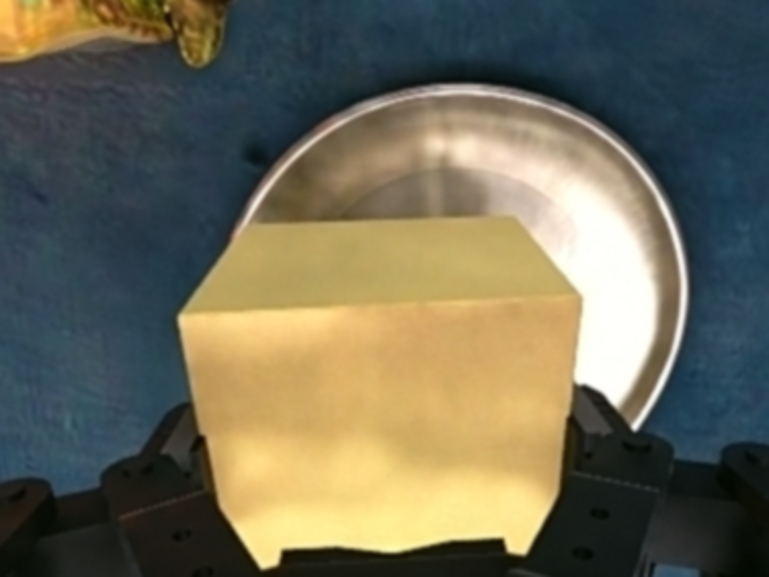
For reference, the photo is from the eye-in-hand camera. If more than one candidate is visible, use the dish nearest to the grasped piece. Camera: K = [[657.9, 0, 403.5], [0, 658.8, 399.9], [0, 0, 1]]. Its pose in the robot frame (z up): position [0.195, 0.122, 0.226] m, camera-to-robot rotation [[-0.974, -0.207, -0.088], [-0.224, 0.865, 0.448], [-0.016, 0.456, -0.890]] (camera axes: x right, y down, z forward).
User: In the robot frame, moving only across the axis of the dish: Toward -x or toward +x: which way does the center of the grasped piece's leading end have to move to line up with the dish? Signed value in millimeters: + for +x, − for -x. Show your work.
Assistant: Move to the right ≈ 19.3 mm, along [-0.97, -0.24, 0.00]
Move further from the camera ≈ 1.3 mm, along [-0.24, 0.97, 0.00]
x: 19.3 × -0.97 + 1.3 × -0.24 = -19.0 mm
=> -19.0
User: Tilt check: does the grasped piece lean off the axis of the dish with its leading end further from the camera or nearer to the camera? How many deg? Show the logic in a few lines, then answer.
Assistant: If it were straight, the grasped piece would be seen about 22° from end-on
It's seen about 22° from end-on
Its back end leans 22 - 22 = 0°
=> 0 deg
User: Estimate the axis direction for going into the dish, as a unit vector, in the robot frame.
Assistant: [0.00, 0.00, -1.00]
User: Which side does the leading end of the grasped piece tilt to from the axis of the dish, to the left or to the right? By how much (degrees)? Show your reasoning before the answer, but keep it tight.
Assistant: Leading end at (385, 342)
50 mm back along its center line: (390, 429)
If it were straight, that would be at (375, 429)
The difference has a component of 14.6 px to the right
At about 4.55 px/mm, that's 14.6 / 4.55 = 3.2 mm
Its back end leans asin(3.2 / 50) = 4° that way, so its leading end points to the left
=> Left, 4 deg
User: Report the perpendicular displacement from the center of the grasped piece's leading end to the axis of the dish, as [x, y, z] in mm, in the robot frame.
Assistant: [-19.0, -3.4, 0.0]
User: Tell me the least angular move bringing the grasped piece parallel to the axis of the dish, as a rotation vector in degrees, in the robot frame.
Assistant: [-1, 4, 0]
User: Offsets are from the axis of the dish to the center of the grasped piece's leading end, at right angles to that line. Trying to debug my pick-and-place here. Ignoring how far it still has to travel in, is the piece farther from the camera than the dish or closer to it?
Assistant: Closer
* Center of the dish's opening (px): (451, 342)
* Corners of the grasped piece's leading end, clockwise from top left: (243, 223), (515, 214), (503, 441), (273, 452)
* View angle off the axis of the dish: 22 deg
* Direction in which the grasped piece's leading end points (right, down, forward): [-0.05, -0.46, 0.89]
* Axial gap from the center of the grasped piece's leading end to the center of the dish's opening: 3.2 mm
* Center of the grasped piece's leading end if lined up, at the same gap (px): (452, 346)
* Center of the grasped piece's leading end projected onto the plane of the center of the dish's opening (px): (385, 338)
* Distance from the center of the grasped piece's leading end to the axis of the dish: 19.3 mm
